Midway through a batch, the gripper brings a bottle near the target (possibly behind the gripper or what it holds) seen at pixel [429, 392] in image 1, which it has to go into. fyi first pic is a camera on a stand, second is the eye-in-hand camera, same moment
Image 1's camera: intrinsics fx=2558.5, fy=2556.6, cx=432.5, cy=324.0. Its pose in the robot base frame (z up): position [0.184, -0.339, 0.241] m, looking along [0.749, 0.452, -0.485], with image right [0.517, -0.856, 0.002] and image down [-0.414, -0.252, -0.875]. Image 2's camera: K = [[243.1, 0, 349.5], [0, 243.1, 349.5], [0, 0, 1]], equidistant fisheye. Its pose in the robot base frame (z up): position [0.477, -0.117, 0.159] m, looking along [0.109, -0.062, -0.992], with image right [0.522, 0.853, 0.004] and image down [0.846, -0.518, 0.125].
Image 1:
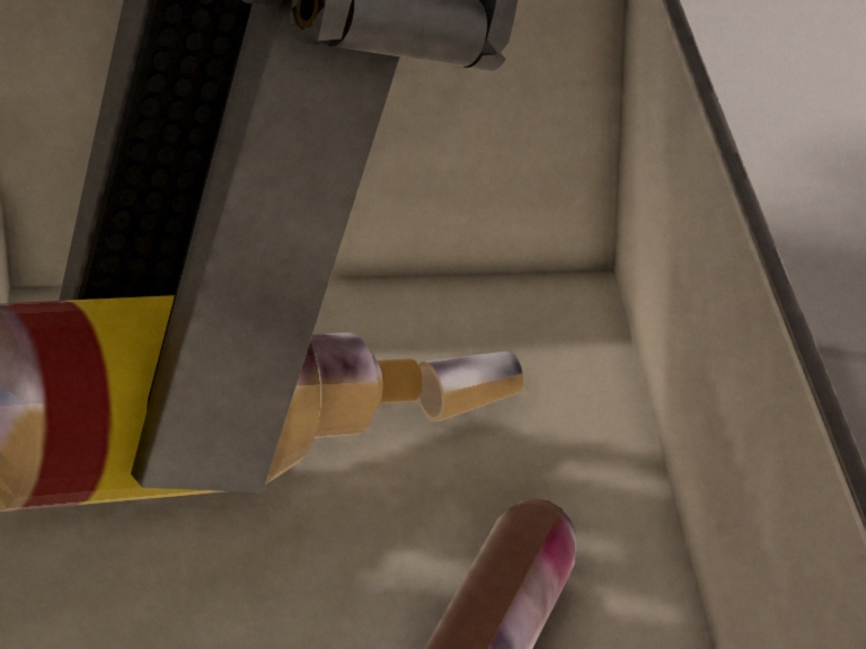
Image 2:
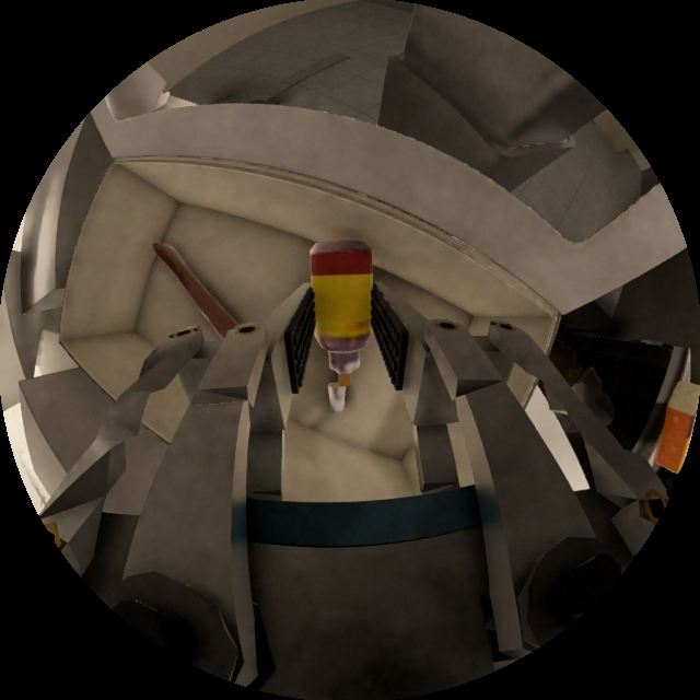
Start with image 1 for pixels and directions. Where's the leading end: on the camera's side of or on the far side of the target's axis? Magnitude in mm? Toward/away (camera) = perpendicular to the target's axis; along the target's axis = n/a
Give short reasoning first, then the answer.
Image 1: leading end at (411, 379), target at (429, 392)
Image 2: leading end at (345, 383), target at (336, 384)
Let g be the gap along the axis, d the offset away from image 1's camera, and s the offset downward in image 1
s ≈ -2.7 mm
In image 1 it looks 2.6 mm out along the axis: 0.91 g + 0.42 d = 2.6
In image 2 it looks 5.1 mm across the axis (right is positive): 0.87 d - 0.49 s = 5.1
Solving: g = 0.9 mm, d = 4.3 mm
Final answer: Far side, 4.3 mm

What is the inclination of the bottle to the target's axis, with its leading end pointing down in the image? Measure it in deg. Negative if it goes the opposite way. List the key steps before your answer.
Leading end at (411, 379)
50 mm back along its center line: (146, 397)
If it were straight, that would be at (142, 442)
The difference has a component of 42.4 px up in the image
At about 6.11 px/mm, that's 42.4 / 6.11 = 6.9 mm
Its tail end leans asin(6.9 / 50) = 8° that way, so its leading end points down in the image
Final answer: 8

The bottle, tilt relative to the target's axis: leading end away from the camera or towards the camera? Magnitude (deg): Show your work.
If it were straight, the bottle would be seen about 65° from end-on
It's seen about 60° from end-on
Its tail end leans 65 - 60 = 5° towards the camera, so its leading end points away from the camera
Final answer: Away, 5 degrees

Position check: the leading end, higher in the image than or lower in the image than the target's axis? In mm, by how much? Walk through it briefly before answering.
Leading end at (411, 379), target at (429, 392)
Gap along the axis ≈ 0.8 mm
Pushed straight in, it lands at (415, 378)
Its miss has a component of 15.9 px up in the image
Scale that way ≈ 5.81 px/mm
Offset = 15.9 / 5.81 = 2.7 mm
Final answer: Higher, 2.7 mm
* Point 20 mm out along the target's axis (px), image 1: (324, 416)
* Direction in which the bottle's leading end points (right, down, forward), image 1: [0.86, -0.05, 0.51]
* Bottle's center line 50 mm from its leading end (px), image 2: (342, 299)
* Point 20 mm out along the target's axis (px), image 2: (335, 352)
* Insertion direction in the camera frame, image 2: [0.01, 0.99, 0.16]
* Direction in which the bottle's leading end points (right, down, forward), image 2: [0.02, 0.94, 0.33]
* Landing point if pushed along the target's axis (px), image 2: (345, 384)

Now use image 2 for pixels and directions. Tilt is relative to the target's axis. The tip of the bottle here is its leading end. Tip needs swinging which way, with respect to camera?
Toward the camera.

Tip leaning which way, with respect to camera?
Away from the camera.
